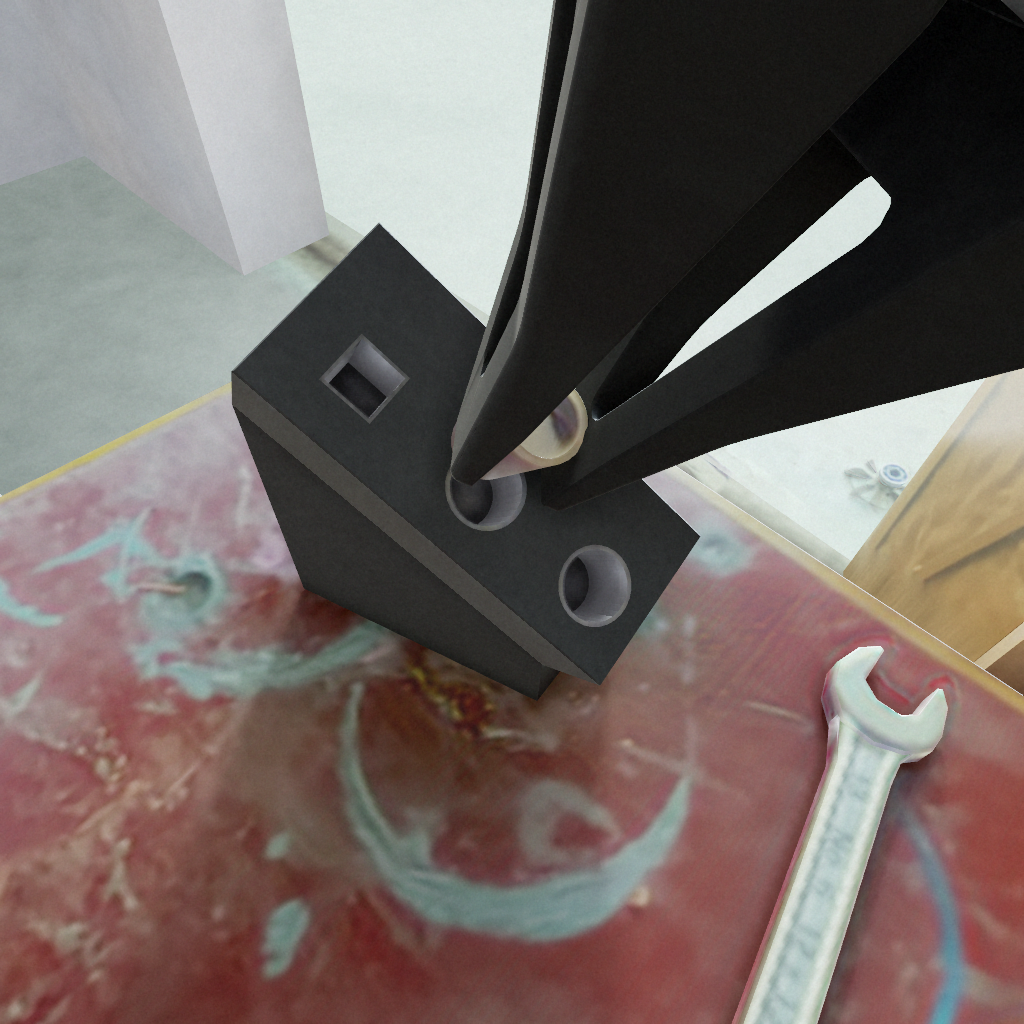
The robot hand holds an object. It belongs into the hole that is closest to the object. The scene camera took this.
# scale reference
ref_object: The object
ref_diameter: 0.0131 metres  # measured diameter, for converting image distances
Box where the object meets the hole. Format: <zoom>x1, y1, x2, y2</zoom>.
<zoom>390, 290, 670, 570</zoom>
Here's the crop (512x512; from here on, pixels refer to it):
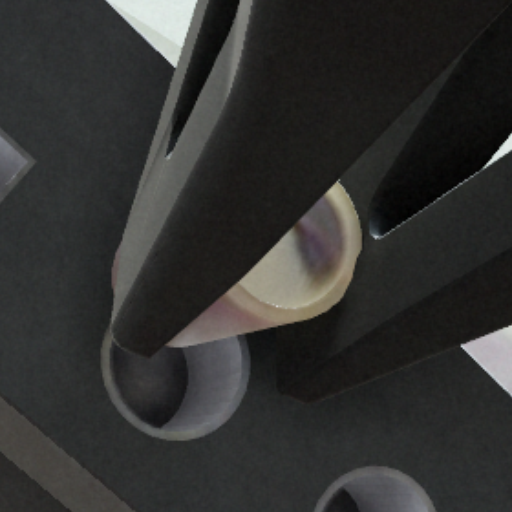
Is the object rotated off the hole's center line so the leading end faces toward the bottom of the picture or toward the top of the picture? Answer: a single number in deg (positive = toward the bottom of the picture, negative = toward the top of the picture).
-1
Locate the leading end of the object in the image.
[175, 280]
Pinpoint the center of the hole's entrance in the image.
[177, 361]
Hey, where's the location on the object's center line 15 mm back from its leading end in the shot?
[231, 259]
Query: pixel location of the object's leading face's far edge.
[233, 260]
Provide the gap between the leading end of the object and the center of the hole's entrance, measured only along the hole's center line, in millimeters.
2
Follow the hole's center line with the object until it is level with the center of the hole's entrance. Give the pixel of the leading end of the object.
[168, 283]
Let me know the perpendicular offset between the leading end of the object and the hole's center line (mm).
8
